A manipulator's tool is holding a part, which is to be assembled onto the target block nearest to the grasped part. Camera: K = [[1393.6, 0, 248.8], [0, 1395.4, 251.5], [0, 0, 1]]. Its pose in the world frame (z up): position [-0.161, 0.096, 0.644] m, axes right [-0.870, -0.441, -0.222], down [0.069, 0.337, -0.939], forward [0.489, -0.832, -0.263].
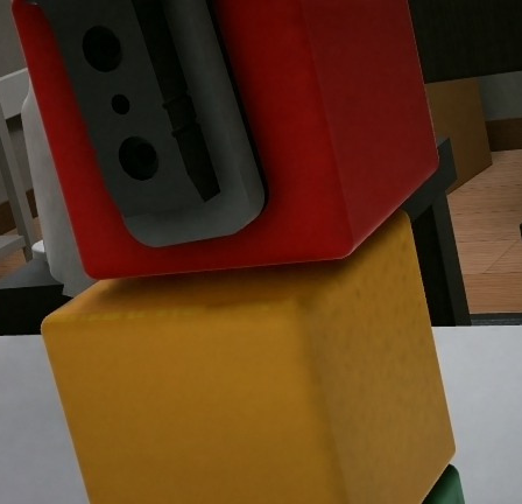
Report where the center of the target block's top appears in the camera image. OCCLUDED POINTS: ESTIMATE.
[227, 259]
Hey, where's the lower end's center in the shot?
[270, 225]
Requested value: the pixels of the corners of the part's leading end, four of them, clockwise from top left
[83, 285], [208, 197], [443, 169], [350, 261]
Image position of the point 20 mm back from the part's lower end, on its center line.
[242, 110]
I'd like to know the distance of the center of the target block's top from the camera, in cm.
22.8 cm
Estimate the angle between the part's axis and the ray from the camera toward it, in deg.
76
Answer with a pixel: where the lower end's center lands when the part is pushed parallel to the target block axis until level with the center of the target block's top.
[273, 238]
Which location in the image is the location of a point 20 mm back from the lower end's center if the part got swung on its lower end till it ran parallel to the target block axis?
[243, 110]
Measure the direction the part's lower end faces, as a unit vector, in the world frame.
[0.00, 0.00, -1.00]
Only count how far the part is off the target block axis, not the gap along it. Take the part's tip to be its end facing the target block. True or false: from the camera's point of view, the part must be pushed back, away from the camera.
False
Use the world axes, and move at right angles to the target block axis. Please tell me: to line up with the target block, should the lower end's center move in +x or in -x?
+x
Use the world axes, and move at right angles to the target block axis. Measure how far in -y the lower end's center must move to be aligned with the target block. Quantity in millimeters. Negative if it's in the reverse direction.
-9.8
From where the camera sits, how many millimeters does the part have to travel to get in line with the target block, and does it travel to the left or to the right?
8.1 mm, to the left
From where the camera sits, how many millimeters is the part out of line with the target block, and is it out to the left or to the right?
8.1 mm, to the right
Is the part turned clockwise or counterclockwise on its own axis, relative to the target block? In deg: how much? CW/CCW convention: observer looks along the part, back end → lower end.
2° counterclockwise
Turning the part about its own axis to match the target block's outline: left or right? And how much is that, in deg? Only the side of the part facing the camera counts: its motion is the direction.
2° left
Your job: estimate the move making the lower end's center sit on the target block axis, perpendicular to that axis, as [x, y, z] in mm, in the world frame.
[3.7, 9.8, 0.0]
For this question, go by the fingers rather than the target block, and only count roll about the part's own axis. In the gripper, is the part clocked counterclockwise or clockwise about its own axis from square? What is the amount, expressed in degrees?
2° counterclockwise
